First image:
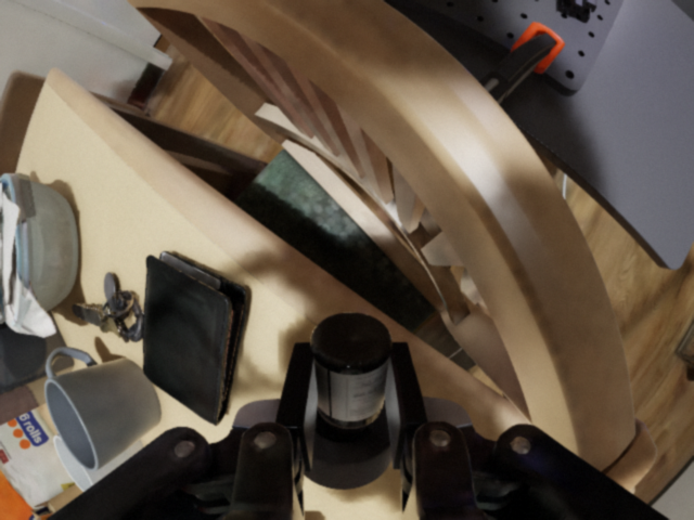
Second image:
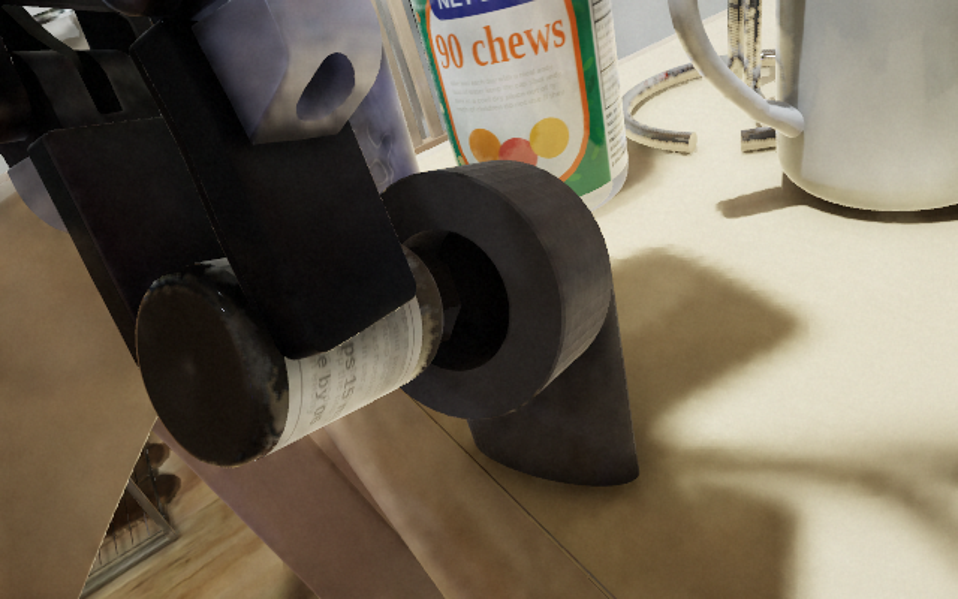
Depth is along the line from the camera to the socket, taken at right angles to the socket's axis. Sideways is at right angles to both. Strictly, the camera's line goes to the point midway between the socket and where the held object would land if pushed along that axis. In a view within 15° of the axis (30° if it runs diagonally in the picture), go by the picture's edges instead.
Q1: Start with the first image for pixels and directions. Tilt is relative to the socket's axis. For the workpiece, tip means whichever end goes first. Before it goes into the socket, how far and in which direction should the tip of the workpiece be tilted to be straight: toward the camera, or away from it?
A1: 4° toward the camera
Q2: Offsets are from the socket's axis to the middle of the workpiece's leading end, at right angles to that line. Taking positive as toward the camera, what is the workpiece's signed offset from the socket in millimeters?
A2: +2.3 mm
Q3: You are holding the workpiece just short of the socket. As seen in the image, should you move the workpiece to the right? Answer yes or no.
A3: No
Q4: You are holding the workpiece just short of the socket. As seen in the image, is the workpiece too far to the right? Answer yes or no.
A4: Yes
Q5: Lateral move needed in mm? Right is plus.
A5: -2.6 mm
